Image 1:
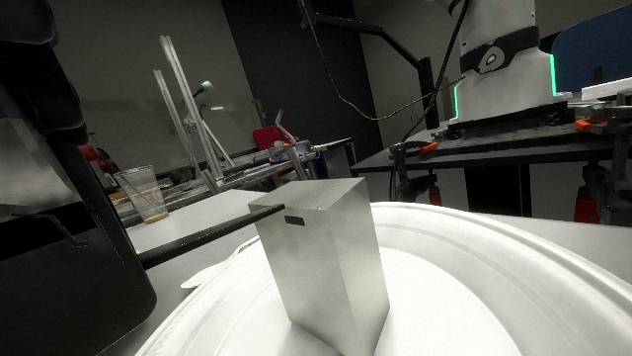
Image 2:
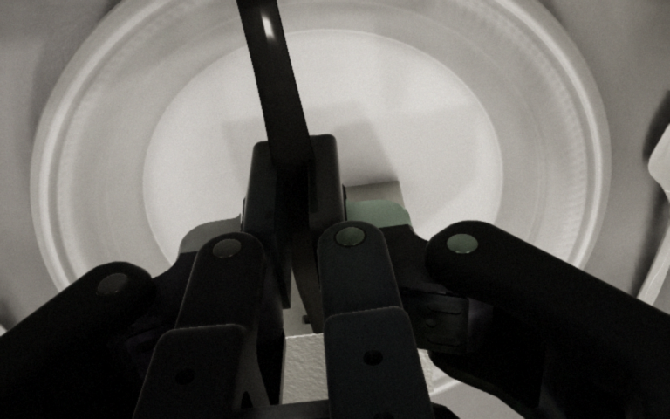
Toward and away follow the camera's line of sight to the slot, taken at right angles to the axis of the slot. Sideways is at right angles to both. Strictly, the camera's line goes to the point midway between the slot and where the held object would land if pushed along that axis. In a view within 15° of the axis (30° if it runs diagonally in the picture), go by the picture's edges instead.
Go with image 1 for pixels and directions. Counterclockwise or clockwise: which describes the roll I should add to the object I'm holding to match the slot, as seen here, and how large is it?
Clockwise, 7°.
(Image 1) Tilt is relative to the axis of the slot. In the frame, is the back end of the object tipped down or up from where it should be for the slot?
up
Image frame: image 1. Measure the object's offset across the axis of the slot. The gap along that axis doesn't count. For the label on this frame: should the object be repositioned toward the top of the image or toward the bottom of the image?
Bottom
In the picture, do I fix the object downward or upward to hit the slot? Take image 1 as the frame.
Fix it downward in the picture.
